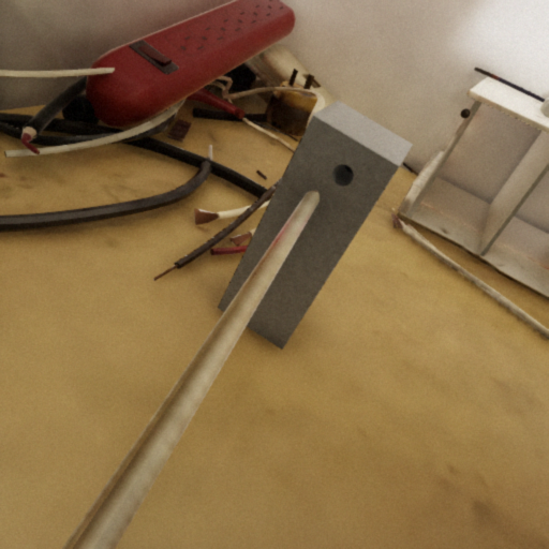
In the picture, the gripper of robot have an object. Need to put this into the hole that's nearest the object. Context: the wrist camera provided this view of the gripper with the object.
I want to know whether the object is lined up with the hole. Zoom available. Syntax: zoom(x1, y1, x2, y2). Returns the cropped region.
zoom(260, 120, 370, 230)
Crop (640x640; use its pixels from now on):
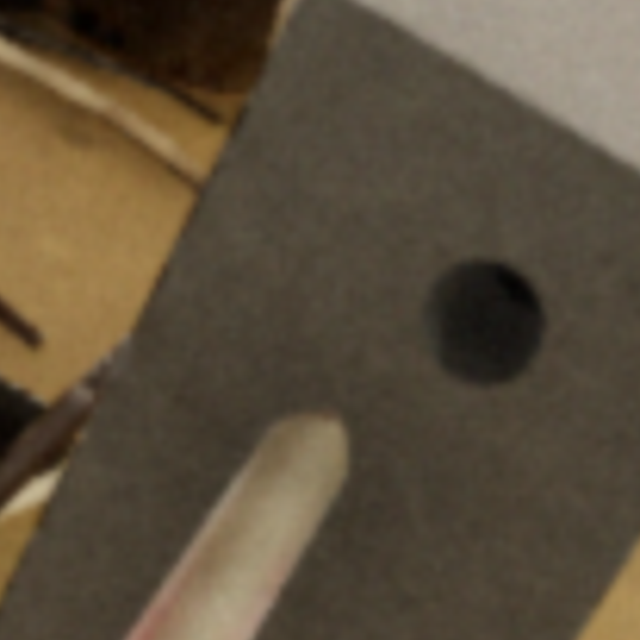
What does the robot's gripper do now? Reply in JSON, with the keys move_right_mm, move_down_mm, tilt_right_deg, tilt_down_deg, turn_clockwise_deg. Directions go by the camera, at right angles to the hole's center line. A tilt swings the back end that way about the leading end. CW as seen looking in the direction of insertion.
{"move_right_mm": 8.1, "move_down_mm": -5.2, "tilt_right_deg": -6, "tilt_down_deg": 0, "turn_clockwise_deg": 0}
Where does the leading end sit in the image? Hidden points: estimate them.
(328, 421)
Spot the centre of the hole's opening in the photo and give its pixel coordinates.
(481, 324)
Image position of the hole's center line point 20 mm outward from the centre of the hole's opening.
(401, 411)
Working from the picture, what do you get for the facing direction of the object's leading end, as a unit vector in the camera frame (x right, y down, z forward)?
[0.26, -0.44, 0.86]
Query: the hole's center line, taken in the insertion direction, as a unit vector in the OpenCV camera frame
[0.35, -0.42, 0.83]
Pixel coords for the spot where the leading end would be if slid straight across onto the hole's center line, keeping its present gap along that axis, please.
(451, 356)
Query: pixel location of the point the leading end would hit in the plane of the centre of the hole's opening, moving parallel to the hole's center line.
(361, 387)
